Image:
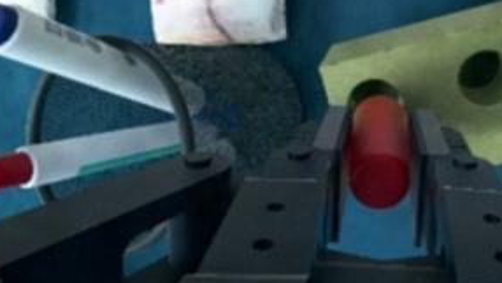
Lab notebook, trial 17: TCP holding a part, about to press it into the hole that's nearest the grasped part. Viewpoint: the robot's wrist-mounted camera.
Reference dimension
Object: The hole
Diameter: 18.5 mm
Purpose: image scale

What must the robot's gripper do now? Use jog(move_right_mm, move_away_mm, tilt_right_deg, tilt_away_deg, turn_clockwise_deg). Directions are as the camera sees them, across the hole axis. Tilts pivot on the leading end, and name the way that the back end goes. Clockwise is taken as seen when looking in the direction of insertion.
jog(-2.0, -3.5, 0, 0, 0)
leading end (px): [380, 121]
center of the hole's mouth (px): [374, 106]
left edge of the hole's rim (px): [346, 105]
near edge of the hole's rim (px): [375, 78]
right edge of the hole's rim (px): [402, 107]
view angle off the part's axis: 19°
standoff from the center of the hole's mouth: 5.2 mm
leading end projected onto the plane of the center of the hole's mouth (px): [380, 116]
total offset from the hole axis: 4.0 mm
